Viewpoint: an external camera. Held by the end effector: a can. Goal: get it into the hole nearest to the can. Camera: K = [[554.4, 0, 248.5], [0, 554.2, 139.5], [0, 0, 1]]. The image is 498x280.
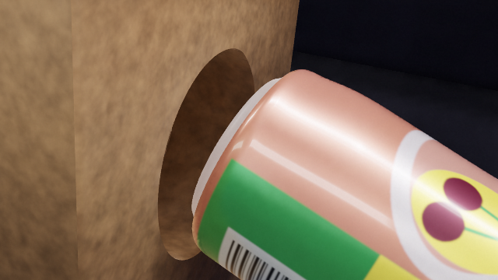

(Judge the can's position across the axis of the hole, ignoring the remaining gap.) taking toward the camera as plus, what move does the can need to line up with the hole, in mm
-1.7 mm
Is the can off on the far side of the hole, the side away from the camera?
No
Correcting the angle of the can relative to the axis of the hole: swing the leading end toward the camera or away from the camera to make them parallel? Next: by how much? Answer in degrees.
Away, 5°
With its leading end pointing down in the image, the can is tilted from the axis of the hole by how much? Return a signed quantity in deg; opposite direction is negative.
-18
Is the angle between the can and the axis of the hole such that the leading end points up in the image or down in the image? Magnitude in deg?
Up, 18°
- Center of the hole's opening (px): (214, 154)
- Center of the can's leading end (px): (239, 147)
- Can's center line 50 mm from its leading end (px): (376, 235)
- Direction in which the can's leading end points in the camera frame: [-0.82, -0.52, 0.24]
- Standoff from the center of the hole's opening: 8.7 mm
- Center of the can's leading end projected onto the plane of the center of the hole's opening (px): (215, 141)
